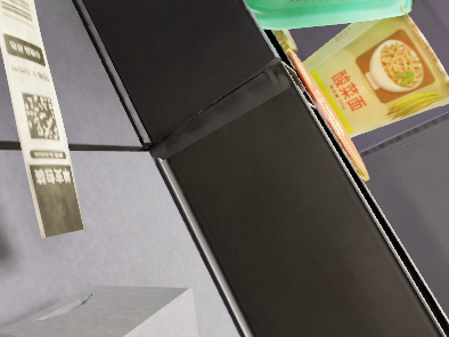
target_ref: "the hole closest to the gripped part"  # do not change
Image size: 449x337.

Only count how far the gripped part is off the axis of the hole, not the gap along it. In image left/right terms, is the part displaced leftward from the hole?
No

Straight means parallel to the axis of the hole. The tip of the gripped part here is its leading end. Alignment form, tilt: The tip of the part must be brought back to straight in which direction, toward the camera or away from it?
The tip must be brought back 5° away from the camera.

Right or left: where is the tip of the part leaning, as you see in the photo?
right

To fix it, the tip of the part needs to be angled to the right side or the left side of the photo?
It needs to be angled to the left side.

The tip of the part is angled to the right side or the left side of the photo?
It is angled to the right side.

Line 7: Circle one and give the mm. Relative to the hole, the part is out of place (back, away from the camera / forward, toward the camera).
Back, away from the camera, 4.0 mm

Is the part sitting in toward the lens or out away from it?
out
